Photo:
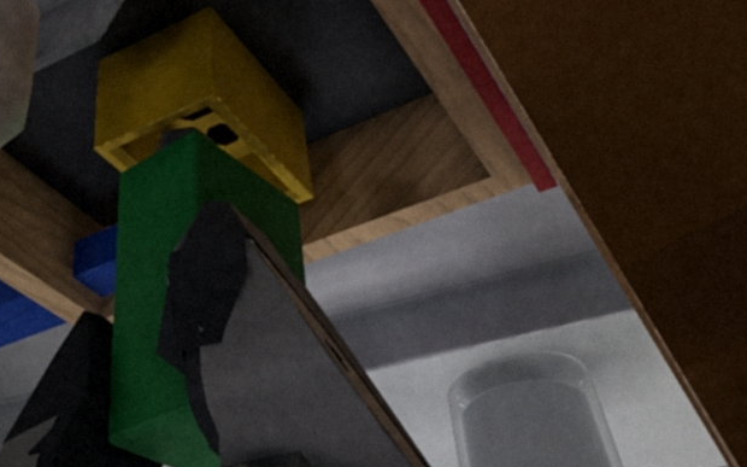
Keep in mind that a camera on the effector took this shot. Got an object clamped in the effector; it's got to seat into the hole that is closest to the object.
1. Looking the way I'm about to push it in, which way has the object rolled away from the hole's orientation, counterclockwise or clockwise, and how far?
Counterclockwise, 9°.
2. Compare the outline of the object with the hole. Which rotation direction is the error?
Counterclockwise
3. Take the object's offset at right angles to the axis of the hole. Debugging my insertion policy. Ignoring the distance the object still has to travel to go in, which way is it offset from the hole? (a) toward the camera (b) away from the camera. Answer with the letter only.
a
